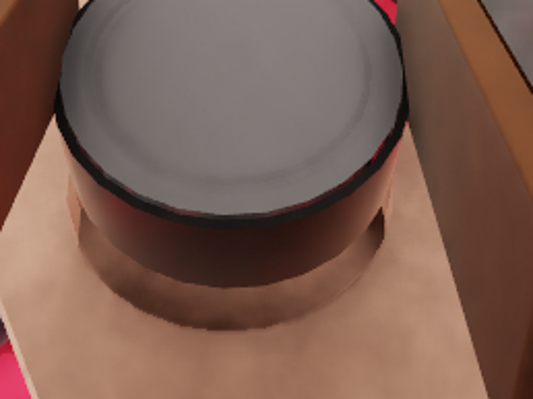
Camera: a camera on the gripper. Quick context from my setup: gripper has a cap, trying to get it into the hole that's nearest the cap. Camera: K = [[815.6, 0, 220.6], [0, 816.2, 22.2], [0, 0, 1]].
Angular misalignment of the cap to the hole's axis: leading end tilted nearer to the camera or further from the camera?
Further

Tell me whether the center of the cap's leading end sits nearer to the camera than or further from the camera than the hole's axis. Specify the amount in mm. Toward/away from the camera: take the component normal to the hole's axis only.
0.4 mm nearer
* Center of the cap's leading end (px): x=231, y=143
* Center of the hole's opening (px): x=229, y=175
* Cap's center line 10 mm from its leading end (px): x=231, y=87
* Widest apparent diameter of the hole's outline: 325 px
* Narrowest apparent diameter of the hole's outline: 271 px
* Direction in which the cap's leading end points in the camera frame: [0.01, 0.67, 0.74]
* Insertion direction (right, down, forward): [0.03, 0.72, 0.69]
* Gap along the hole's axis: 6.4 mm
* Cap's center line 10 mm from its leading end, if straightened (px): x=228, y=81
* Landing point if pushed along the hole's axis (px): x=232, y=177
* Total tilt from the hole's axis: 4 degrees
